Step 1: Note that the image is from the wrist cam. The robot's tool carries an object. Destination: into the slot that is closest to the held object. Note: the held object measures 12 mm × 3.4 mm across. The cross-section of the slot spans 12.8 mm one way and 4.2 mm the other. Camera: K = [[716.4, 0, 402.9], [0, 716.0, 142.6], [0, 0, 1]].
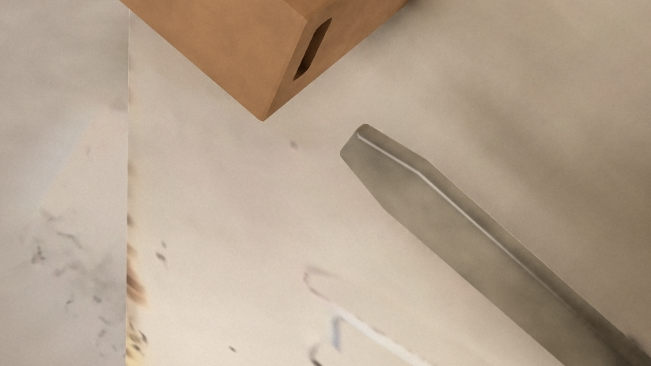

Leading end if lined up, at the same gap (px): [375, 104]

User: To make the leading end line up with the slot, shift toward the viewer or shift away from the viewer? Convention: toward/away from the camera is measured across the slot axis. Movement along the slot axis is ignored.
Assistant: Toward
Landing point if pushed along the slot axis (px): [288, 84]

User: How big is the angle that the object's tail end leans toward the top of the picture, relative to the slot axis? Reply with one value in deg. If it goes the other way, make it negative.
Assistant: -0.9
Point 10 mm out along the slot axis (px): [364, 94]
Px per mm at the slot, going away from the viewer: 1.7
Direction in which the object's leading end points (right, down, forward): [-0.75, -0.66, 0.00]
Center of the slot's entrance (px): [312, 50]
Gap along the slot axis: 12.2 mm
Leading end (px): [350, 137]
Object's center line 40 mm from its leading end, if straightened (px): [560, 315]
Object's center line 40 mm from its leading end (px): [553, 315]

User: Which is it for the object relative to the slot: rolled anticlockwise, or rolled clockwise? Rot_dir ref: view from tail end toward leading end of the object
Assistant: Clockwise

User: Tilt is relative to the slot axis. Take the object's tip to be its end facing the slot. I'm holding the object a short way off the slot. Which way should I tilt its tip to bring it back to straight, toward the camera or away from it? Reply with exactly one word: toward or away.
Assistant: away

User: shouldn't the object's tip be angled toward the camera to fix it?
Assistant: no
